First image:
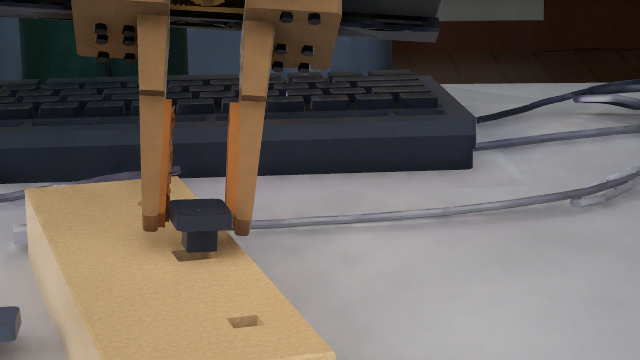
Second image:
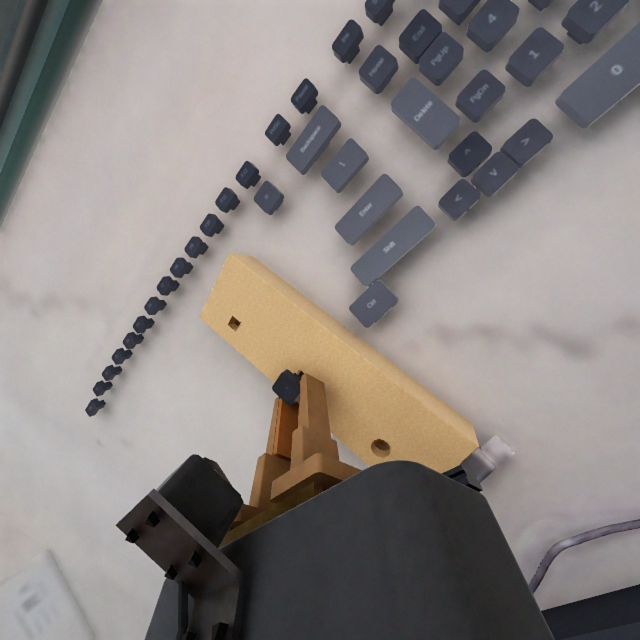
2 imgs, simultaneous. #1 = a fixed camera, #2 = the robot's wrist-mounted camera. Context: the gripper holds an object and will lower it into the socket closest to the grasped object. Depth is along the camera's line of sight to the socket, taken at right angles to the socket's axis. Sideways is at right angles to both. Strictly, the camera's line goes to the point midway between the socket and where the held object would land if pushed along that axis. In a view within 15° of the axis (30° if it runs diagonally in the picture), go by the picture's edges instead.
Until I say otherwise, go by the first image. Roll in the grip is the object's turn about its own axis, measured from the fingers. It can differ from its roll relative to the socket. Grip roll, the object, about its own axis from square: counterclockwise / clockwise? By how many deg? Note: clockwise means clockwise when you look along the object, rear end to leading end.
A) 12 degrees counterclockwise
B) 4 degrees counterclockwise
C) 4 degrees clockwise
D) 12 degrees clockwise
A

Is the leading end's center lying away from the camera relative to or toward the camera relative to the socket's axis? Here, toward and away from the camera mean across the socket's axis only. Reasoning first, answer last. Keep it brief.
The first image: leading end at [199, 247], socket at [194, 254]
The second image: leading end at [296, 381], socket at [301, 381]
Let g be the gap along the axis, d the offset away from the first image's camera, and s the offset to the right in the first image
s ≈ 1.5 mm
In the first image it looks 2.0 mm out along the axis: 0.96 g + 0.29 d = 2.0
In the second image it looks -1.8 mm across the axis (down is positive): 1.0 d + 0.04 s = -1.8
Solving: g = 2.6 mm, d = -1.9 mm
Answer: toward

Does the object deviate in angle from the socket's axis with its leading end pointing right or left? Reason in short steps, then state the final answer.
Leading end at [199, 247]
10 mm back along its center line: [200, 212]
If it were straight, that would be at [198, 212]
The difference has a component of 2.4 px right
At about 3.67 px/mm, that's 2.4 / 3.67 = 0.7 mm
Its rear end leans asin(0.7 / 10) = 4° that way, so its leading end points left
Answer: left
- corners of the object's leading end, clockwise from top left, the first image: [180, 242], [211, 241], [217, 251], [186, 252]
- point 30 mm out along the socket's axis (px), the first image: [190, 148]
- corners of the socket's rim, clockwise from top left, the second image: [299, 369], [313, 380], [304, 393], [290, 382]
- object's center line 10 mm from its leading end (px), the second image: [287, 388]
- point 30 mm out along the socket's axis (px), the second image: [276, 401]
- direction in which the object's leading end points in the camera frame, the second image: [0.43, -0.15, 0.89]
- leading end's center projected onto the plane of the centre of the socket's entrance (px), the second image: [298, 380]
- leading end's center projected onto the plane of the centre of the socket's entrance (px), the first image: [199, 256]

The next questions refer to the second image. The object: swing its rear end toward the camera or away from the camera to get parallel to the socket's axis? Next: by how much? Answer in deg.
toward, 4 degrees
